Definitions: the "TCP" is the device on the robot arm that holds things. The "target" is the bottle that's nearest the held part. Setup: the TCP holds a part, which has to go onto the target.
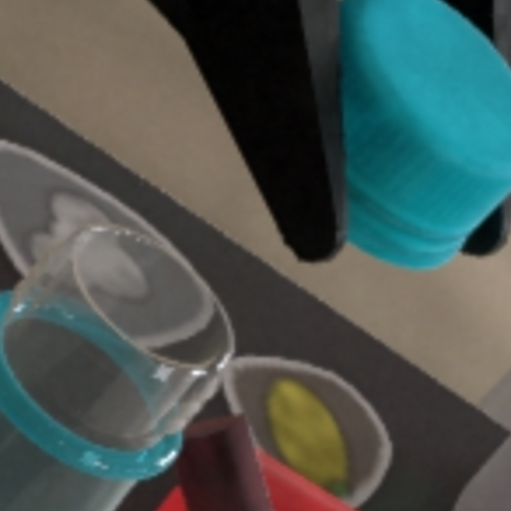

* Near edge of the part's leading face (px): x=312, y=214
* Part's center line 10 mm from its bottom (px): x=409, y=111
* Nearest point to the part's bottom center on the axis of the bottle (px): x=274, y=151

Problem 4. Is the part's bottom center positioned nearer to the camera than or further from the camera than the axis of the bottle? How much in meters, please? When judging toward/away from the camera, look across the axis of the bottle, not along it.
0.0120 m further

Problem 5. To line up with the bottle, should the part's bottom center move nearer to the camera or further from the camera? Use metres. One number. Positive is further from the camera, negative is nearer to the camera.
-0.0120

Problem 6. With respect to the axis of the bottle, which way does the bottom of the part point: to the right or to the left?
Left

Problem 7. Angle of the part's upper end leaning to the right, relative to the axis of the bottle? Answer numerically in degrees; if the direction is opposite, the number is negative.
5
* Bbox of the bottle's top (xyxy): [64, 222, 234, 374]
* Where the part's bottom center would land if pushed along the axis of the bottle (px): x=233, y=304
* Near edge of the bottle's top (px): x=115, y=337

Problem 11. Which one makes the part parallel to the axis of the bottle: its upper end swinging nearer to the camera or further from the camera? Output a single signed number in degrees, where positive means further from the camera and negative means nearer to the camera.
4

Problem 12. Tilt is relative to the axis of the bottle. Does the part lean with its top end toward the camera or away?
toward
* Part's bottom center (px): x=355, y=162
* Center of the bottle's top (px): x=150, y=298

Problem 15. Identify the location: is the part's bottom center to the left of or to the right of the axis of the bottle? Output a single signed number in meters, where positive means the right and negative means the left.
0.0081

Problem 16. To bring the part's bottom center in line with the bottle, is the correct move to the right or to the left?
Left
